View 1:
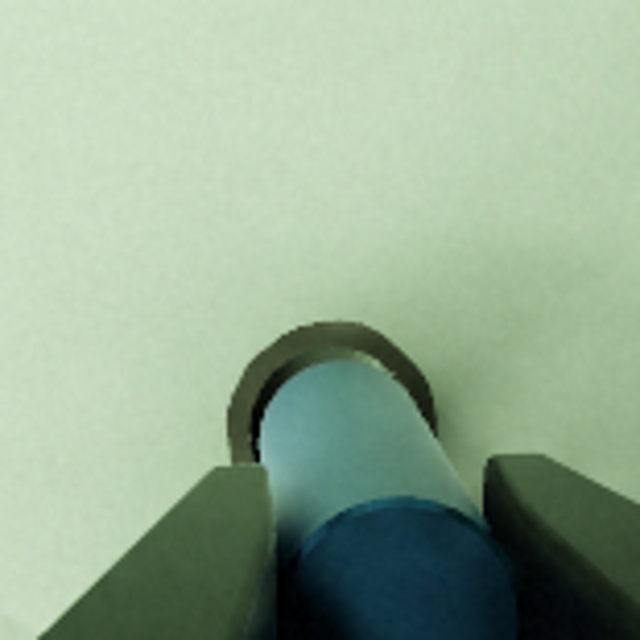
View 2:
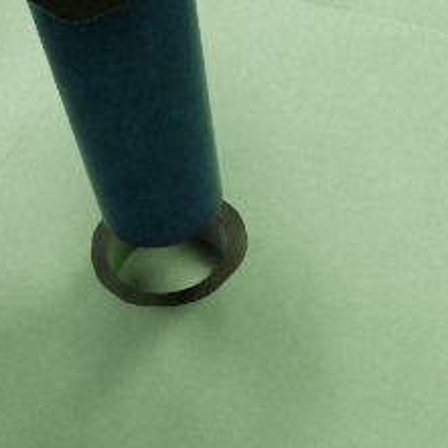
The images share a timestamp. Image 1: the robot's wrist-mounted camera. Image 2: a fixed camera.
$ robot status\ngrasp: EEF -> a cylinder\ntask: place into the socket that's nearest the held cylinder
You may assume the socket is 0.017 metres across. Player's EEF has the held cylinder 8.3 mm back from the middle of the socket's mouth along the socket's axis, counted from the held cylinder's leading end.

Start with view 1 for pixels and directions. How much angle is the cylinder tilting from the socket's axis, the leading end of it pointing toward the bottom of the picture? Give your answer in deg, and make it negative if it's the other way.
-2
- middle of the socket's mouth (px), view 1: [332, 430]
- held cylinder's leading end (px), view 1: [341, 441]
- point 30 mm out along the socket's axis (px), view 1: [359, 499]
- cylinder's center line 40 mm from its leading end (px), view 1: [384, 573]
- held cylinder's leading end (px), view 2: [162, 202]
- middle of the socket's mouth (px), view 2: [166, 243]
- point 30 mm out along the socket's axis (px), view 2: [129, 54]
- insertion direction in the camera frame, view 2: [0.14, 0.47, 0.87]
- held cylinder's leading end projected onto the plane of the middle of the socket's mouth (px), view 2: [169, 244]
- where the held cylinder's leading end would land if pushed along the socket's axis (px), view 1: [334, 425]
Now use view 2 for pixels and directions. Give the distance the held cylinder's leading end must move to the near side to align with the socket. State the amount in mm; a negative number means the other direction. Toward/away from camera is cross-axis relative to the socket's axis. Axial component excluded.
-0.4
